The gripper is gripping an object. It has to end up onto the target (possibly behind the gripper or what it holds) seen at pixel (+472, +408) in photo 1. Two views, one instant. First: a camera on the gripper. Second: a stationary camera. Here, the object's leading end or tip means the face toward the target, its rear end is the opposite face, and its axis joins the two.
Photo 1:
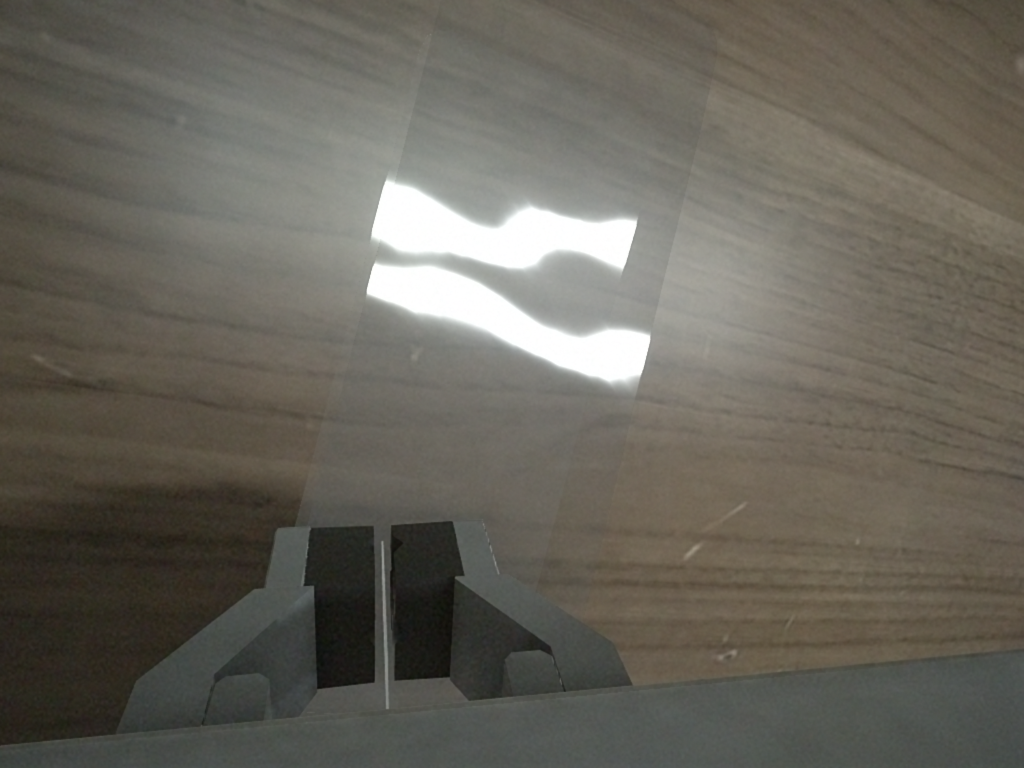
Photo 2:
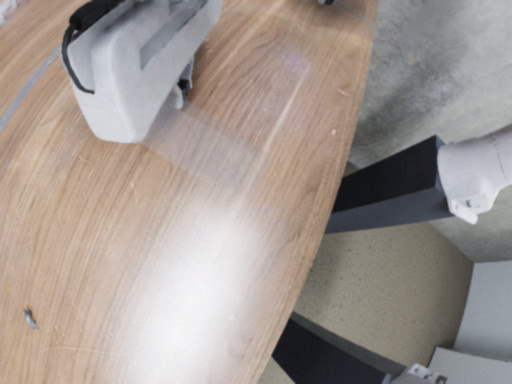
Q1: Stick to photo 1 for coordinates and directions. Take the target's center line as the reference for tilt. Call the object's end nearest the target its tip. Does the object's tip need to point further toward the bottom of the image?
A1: No
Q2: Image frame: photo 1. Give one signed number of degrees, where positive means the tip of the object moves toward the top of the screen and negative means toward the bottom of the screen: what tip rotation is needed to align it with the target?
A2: 4
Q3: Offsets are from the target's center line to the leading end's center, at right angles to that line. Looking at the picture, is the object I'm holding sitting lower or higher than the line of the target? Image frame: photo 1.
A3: higher
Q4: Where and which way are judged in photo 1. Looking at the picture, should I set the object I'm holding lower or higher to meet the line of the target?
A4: lower
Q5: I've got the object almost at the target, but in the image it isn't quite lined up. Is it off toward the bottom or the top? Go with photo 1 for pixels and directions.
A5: top
